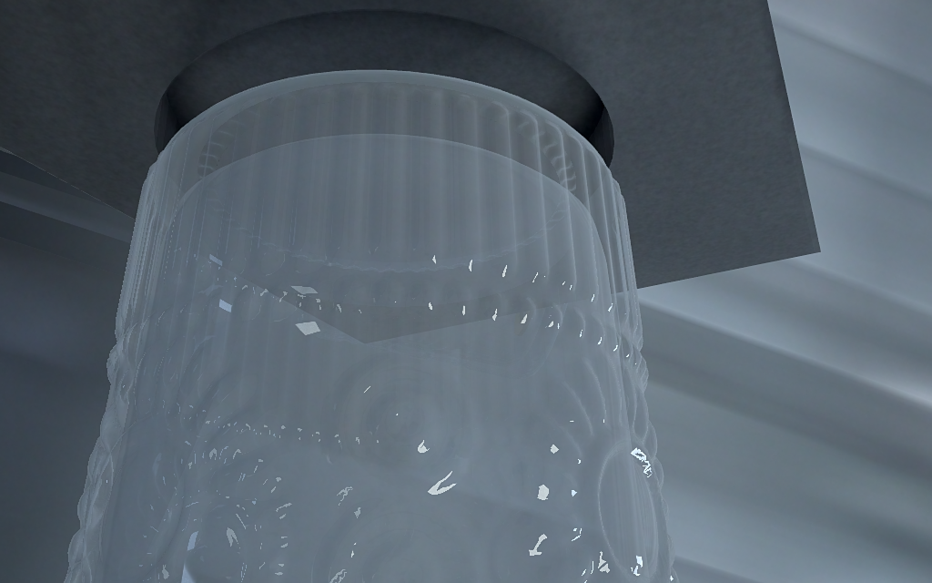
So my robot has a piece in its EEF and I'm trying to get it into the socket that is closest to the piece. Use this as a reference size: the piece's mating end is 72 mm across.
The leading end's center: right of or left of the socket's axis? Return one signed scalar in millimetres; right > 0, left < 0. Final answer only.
0.2

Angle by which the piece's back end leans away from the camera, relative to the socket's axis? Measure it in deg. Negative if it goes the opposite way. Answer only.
0.7

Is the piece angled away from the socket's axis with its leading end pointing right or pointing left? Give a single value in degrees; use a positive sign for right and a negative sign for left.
0.8

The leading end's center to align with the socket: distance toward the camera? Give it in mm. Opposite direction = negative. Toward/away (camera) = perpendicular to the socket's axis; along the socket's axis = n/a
-3.2
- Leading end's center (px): x=390, y=196
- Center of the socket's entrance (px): x=389, y=166
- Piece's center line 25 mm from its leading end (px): x=386, y=347
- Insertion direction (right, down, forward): [-0.03, -0.92, 0.40]
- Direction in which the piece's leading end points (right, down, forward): [-0.01, -0.92, 0.39]
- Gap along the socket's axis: 7.3 mm
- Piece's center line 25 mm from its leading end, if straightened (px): x=388, y=346
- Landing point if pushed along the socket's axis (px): x=390, y=156
